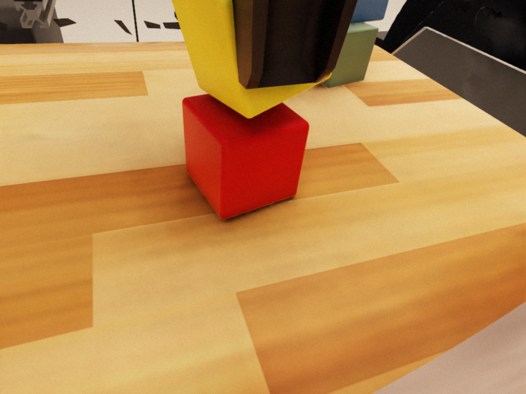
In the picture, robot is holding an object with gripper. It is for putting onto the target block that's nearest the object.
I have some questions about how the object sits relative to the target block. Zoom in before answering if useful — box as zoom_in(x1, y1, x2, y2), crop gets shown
zoom_in(90, 0, 370, 280)
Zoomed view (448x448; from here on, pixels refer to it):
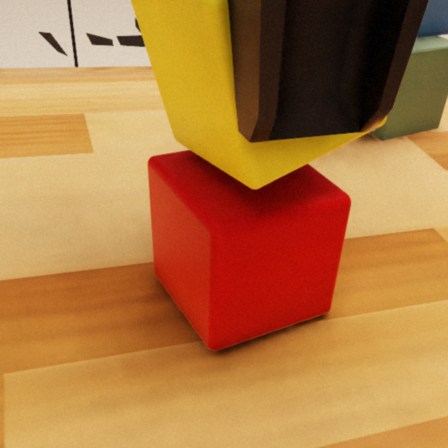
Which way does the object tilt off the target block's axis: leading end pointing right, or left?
right
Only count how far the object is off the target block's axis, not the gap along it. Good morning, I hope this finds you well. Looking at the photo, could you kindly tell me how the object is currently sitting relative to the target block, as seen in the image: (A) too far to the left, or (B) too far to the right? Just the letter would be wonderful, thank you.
B
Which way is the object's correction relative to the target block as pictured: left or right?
Left
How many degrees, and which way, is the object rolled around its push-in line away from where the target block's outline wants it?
3° counterclockwise.
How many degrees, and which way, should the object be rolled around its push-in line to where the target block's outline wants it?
3° clockwise.
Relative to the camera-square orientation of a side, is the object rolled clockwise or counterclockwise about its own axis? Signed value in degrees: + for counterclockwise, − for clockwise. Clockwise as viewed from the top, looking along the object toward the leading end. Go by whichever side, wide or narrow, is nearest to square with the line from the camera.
30
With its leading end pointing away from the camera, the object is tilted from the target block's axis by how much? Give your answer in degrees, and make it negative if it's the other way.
3
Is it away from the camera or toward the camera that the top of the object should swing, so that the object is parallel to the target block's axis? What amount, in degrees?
away, 3 degrees
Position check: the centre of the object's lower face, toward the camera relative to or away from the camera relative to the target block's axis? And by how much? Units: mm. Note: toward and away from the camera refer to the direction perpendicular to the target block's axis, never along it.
away, 4 mm
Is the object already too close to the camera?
No
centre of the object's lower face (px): (276, 134)
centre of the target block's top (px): (247, 174)
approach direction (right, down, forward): [-0.09, 0.76, 0.64]
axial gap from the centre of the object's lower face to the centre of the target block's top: 7 mm
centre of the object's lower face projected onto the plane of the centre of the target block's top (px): (273, 167)
